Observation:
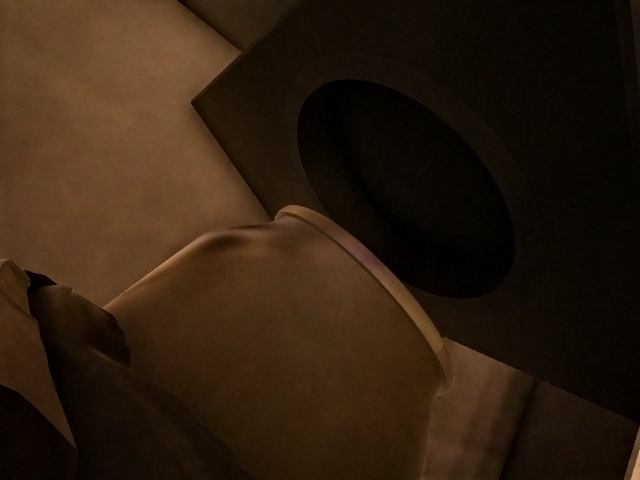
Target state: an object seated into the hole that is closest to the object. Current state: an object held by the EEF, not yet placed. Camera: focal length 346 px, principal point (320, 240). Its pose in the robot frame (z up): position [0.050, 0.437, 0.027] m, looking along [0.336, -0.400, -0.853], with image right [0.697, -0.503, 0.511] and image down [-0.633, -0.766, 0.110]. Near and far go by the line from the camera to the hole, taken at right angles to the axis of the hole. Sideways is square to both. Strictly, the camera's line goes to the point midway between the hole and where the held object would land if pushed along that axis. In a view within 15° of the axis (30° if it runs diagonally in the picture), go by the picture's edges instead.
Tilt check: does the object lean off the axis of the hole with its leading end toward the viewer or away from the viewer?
toward

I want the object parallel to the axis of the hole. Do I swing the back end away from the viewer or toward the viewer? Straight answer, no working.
toward

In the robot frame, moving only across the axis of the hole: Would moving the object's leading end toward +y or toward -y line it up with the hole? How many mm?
+y, 8 mm

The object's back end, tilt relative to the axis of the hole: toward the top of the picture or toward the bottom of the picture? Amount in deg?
up, 2°

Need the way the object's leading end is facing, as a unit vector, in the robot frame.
[1.00, -0.01, 0.06]

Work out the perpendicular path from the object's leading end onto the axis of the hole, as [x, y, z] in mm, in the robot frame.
[0.0, 7.9, -9.0]

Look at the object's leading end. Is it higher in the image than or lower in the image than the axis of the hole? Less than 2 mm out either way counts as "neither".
lower

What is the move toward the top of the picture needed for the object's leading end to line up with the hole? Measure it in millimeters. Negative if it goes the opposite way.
12

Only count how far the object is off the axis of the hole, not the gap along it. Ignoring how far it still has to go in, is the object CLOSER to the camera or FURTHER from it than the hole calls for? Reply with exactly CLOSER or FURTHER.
CLOSER

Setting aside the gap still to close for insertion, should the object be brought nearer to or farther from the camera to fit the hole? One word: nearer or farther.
farther
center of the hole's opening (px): (385, 204)
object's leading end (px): (357, 296)
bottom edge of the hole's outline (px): (480, 296)
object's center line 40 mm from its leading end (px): (220, 425)
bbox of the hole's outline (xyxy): [296, 79, 514, 298]
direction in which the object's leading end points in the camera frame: [0.73, -0.61, 0.29]
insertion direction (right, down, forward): [0.70, -0.63, 0.34]
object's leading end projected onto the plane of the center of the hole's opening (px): (420, 229)
